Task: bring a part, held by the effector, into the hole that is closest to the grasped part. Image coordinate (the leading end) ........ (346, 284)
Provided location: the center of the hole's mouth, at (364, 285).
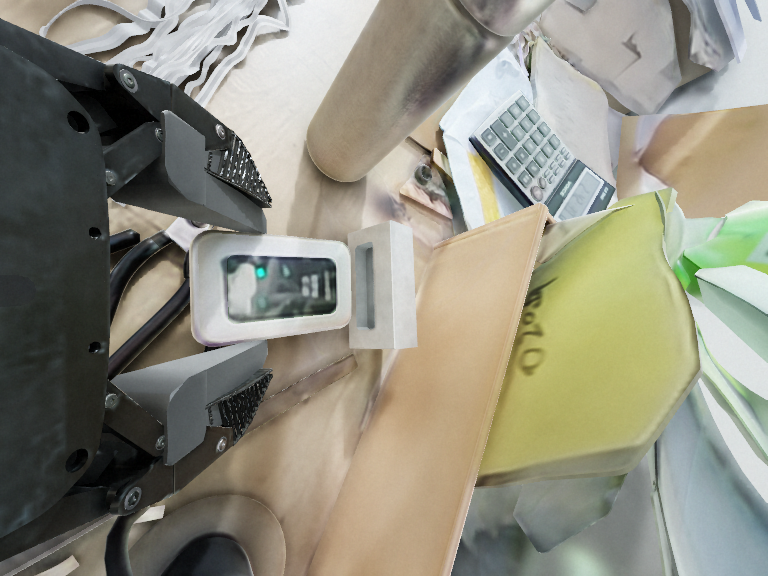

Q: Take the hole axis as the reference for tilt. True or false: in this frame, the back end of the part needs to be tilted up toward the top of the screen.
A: True

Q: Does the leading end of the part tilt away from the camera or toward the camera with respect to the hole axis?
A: toward

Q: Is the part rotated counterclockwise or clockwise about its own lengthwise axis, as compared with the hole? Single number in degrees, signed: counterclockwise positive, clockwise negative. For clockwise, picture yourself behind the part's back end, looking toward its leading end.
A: -7

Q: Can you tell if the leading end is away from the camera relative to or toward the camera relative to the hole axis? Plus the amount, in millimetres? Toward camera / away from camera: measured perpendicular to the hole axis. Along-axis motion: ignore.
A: 7.7 mm away

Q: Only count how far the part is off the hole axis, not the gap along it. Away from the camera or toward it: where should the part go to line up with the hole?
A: Toward it

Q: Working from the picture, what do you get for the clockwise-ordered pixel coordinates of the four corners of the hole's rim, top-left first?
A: (354, 245), (372, 241), (375, 329), (356, 330)

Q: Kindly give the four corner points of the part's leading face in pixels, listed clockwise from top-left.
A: (340, 250), (351, 248), (353, 319), (342, 318)

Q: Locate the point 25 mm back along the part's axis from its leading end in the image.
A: (316, 285)

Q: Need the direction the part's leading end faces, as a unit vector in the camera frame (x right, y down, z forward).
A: [0.75, -0.03, 0.66]

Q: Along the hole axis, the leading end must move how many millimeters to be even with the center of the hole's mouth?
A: 10.5 mm

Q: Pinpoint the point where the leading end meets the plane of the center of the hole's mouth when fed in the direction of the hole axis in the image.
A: (357, 285)

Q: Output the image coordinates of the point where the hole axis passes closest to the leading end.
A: (354, 284)

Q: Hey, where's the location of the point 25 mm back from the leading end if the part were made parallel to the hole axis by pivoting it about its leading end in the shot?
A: (319, 281)

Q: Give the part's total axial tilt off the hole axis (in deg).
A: 10
